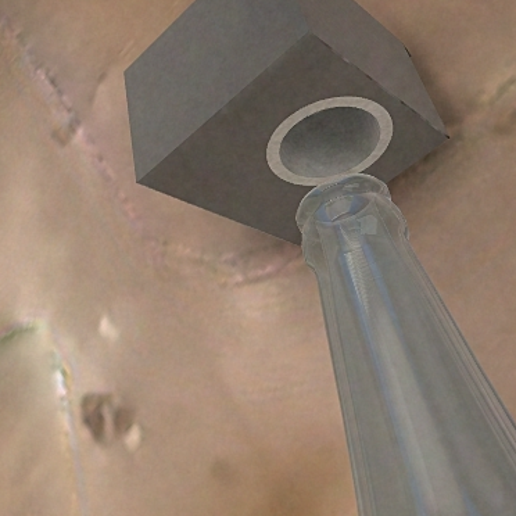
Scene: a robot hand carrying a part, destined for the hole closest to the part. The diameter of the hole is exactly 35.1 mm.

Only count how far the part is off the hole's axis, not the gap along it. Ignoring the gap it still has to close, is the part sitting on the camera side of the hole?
Yes
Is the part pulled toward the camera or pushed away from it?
pulled
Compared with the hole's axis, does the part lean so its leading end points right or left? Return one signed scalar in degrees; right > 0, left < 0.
-1
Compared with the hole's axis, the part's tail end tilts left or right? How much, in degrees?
1 deg right
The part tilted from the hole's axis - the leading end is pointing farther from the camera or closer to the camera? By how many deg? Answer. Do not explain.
3 deg closer
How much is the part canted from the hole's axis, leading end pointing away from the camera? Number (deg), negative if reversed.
-3
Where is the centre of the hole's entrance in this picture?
(330, 144)
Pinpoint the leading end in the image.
(340, 200)
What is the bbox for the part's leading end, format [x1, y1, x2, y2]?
[295, 171, 384, 227]
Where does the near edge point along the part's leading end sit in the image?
(331, 176)
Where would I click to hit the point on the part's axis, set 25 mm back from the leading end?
(368, 277)
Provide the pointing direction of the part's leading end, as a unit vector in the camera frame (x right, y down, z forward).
[-0.29, -0.78, 0.55]
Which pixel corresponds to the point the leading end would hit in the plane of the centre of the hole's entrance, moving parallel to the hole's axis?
(310, 113)
